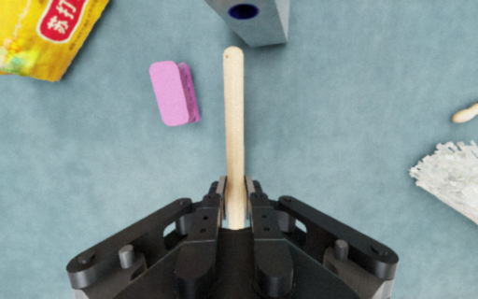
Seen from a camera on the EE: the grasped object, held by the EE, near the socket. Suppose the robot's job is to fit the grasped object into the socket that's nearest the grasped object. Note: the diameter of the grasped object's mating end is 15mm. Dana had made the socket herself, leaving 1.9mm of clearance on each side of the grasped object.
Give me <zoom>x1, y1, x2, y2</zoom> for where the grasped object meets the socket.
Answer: <zoom>160, 0, 300, 140</zoom>
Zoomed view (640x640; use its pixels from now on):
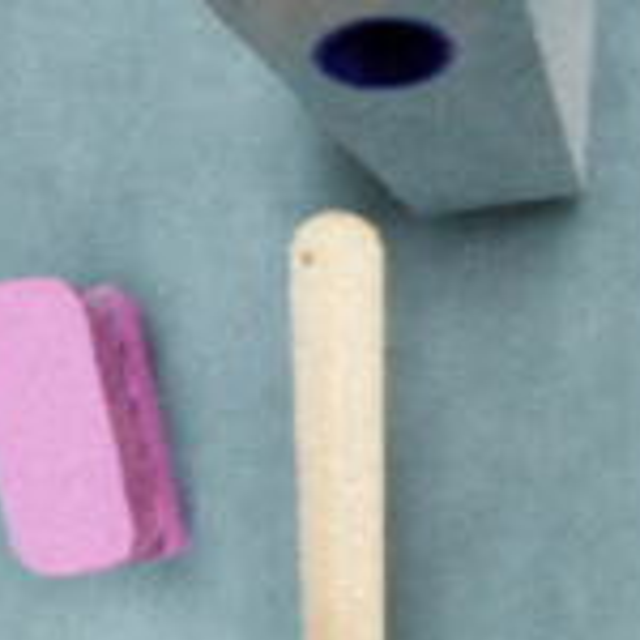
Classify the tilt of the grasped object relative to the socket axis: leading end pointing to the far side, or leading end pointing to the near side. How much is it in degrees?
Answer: 0 deg
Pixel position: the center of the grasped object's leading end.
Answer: (335, 216)
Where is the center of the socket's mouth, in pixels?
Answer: (383, 56)
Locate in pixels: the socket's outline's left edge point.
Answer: (321, 57)
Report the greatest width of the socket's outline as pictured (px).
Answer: 125 px
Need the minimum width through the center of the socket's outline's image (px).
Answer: 65 px
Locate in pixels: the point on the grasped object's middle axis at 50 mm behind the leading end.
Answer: (341, 533)
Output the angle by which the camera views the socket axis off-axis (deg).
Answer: 66 deg
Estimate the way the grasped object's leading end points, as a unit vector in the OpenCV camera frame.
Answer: [-0.01, -0.96, -0.27]
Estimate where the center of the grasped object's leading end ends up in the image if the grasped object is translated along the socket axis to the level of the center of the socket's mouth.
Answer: (332, 64)
